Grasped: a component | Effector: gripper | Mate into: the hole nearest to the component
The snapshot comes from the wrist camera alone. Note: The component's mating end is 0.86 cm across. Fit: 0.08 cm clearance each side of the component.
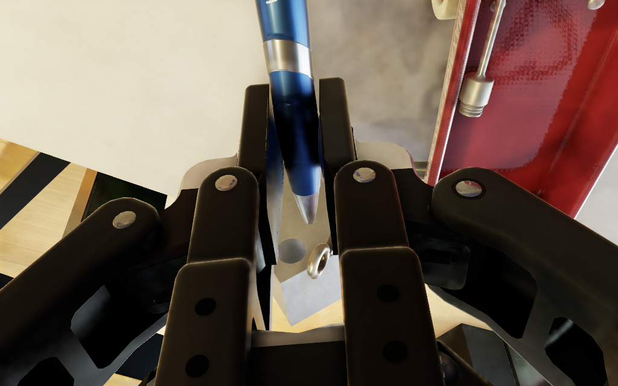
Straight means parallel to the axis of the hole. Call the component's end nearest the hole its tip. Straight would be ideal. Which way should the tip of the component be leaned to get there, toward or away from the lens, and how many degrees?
Away from the lens, 6°
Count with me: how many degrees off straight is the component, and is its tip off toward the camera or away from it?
6 degrees, toward the camera.
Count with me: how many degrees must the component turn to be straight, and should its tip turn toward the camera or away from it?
6 degrees, away from the camera.
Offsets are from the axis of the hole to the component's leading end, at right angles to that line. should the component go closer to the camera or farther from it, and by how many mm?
farther from the camera, 5 mm
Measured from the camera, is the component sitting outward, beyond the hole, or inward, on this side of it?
Inward
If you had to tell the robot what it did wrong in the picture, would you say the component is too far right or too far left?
I'd say it's too far right.
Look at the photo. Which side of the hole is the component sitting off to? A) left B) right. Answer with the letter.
B
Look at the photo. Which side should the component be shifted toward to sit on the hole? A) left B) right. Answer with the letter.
A
